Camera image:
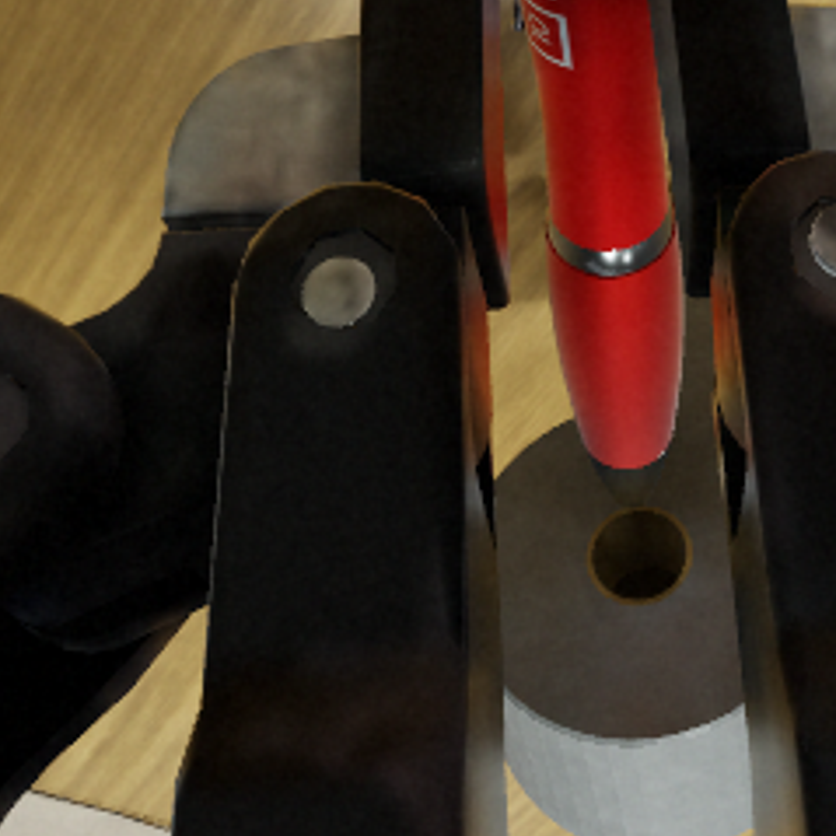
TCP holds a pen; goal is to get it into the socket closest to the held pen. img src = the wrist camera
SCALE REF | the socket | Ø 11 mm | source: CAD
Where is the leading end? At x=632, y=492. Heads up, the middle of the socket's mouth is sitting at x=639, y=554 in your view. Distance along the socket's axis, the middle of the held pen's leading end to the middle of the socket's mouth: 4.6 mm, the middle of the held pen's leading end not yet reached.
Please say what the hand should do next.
Tilt the pen's back end 3° left and 8° away from the camera, pivoting on its leading end. Move the pen 4.7 mm towards the camera. Then guide it straight in.
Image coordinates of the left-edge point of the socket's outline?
x=592, y=564
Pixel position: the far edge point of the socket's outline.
x=631, y=511
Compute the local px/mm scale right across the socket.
8.7
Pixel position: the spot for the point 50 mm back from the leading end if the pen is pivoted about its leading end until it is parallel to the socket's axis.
x=576, y=181
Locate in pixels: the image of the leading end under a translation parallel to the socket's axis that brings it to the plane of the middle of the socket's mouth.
x=636, y=516
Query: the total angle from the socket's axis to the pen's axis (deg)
8°
